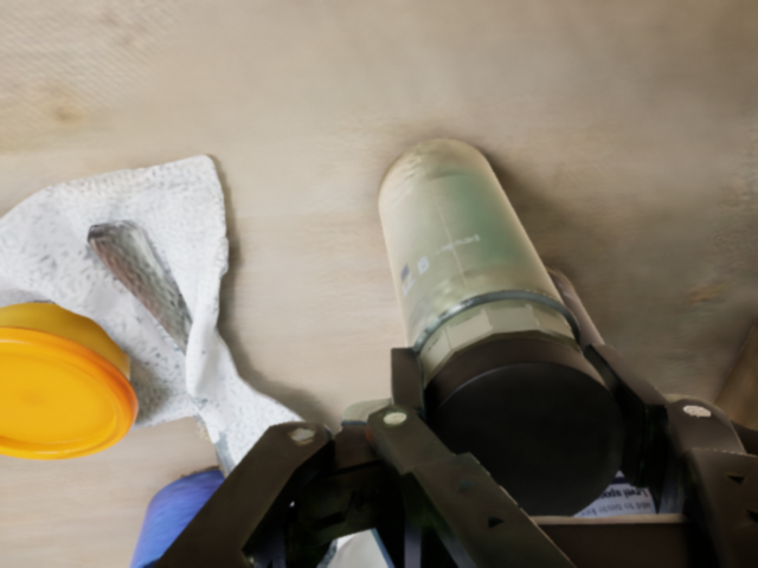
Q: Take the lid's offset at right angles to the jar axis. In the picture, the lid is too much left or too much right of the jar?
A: Too much left

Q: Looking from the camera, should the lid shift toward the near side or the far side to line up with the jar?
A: Near side

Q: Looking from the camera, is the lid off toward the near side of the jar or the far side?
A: Far side

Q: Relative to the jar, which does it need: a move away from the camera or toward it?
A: toward

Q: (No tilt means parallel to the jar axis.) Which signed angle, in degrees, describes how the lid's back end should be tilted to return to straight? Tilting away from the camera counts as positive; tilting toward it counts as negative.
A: +18°

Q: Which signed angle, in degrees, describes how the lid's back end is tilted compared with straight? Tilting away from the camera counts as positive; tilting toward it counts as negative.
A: -18°

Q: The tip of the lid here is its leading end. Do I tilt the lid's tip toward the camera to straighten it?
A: Yes.
